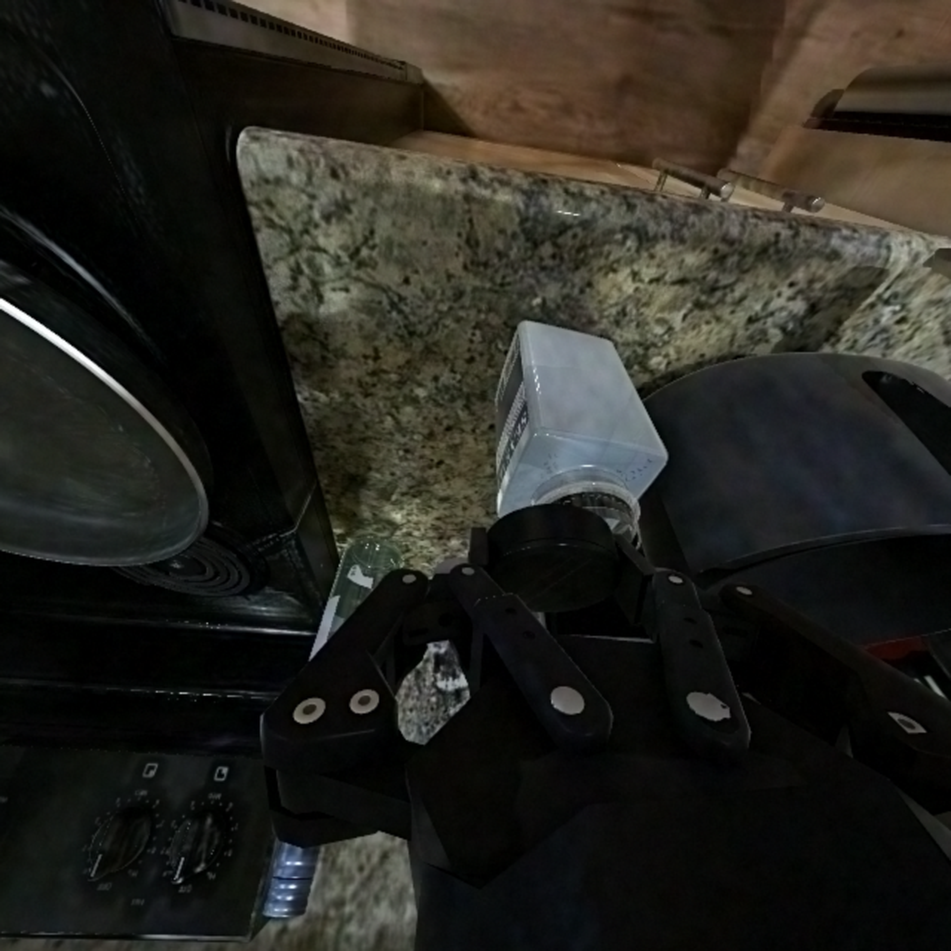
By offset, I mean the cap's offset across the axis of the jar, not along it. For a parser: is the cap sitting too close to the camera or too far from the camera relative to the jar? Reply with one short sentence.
It is too close to the camera.

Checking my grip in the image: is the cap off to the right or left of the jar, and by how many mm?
Left, 17.9 mm

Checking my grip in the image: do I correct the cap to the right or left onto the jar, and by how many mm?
Right, 17.9 mm
